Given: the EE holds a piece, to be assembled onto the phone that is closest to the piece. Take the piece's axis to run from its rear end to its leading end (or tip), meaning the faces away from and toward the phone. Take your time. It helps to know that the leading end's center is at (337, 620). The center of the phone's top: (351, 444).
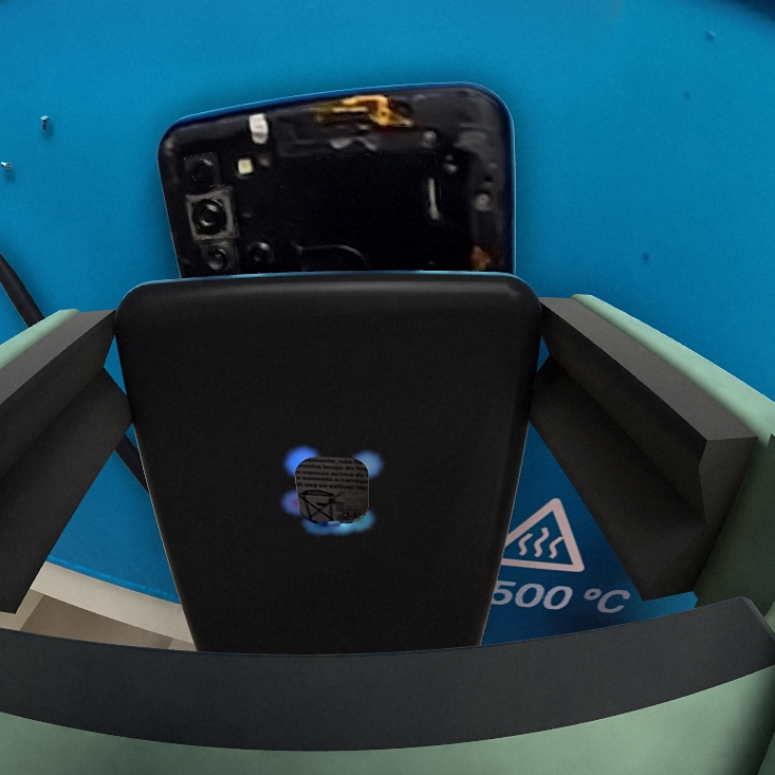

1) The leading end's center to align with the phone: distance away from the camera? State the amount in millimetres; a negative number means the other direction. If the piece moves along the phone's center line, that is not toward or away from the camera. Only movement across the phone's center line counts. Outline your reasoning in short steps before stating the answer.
Leading end at (337, 620), phone at (351, 444)
Gap along the axis ≈ 32.6 mm
Pushed straight on, it lands at (361, 526)
Its miss has a component of 76.3 px away from the camera
Scale that way ≈ 2.83 px/mm
Offset = 76.3 / 2.83 = 27.0 mm
So: -27.0

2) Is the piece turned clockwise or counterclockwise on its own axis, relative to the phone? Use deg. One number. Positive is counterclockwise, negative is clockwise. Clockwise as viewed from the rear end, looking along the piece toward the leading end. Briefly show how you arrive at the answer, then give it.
Across its leading end, its midline runs from (188, 617) to (489, 612)
Matched to the phone, that would run from (190, 624) to (490, 605)
So it's rolled about 4° clockwise
So: -4

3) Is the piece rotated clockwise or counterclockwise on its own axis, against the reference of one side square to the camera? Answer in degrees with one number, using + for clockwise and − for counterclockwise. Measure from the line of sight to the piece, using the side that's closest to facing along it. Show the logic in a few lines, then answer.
Across its leading end, its midline runs from (188, 617) to (489, 612)
Square to the camera, that would run from (187, 615) to (488, 614)
So it's rolled about 1° counterclockwise
So: -1

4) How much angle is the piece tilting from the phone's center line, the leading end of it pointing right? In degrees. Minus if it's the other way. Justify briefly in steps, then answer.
Leading end at (337, 620)
10 mm back along its center line: (337, 653)
If it were straight, that would be at (328, 655)
The difference has a component of 8.1 px right
At about 4.49 px/mm, that's 8.1 / 4.49 = 1.8 mm
Its rear end leans asin(1.8 / 10) = 10° that way, so its leading end points left
So: -10

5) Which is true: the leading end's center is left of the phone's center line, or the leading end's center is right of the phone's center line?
right

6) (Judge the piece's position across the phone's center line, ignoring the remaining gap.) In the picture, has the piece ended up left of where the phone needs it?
No

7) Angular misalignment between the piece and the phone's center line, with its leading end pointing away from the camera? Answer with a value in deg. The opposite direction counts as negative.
9

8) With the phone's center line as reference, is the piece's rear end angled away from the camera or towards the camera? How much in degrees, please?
towards, 9 degrees

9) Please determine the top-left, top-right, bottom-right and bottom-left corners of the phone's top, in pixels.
(153, 130), (499, 88), (472, 636), (274, 617)

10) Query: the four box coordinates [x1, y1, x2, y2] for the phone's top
[153, 88, 499, 636]

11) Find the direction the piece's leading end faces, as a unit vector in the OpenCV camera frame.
[0.01, -0.44, 0.90]
